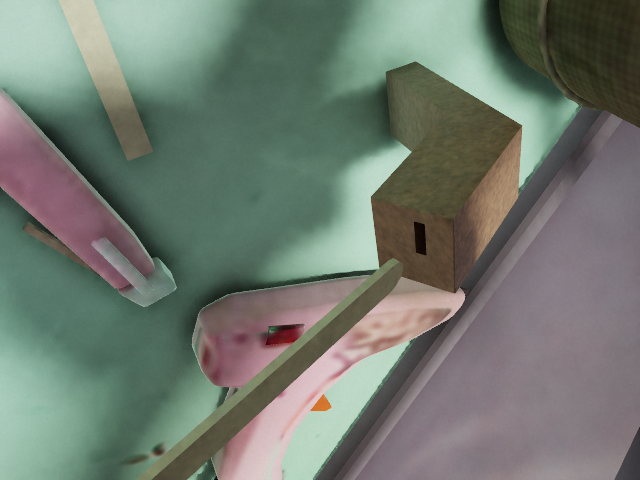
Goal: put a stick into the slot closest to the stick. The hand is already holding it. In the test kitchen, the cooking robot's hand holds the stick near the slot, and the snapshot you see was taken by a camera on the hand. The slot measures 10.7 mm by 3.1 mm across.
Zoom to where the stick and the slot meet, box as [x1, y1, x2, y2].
[280, 180, 520, 420]
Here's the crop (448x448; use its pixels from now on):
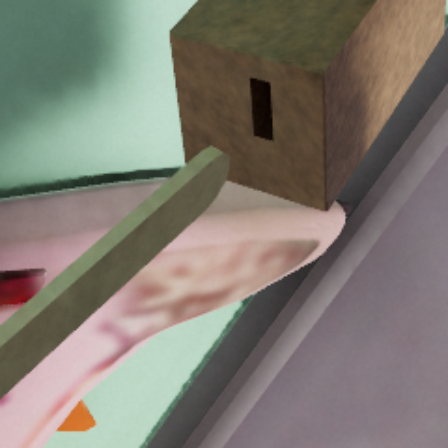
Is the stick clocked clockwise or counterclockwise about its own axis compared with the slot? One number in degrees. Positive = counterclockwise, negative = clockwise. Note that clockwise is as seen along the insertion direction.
-10
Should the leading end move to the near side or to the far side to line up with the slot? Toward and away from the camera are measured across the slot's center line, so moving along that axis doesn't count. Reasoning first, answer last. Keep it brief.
Leading end at (223, 163), slot at (261, 109)
Gap along the axis ≈ 13.7 mm
Pushed straight in, it lands at (270, 102)
Its miss has a component of 11.5 px to the near side
Scale that way ≈ 4.86 px/mm
Offset = 11.5 / 4.86 = 2.4 mm
=> Far side
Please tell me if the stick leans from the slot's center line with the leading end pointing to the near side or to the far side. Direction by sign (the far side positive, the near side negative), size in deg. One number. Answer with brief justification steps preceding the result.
If it were straight, the stick would be seen about 51° from end-on
It's seen about 50° from end-on
Its back end leans 51 - 50 = 1° to the near side, so its leading end points to the far side
=> +1
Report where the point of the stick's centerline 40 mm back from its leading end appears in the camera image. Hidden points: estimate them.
(17, 348)
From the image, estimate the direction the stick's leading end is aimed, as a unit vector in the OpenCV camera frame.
[0.65, -0.49, 0.58]
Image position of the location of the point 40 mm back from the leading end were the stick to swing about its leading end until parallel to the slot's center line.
(53, 385)
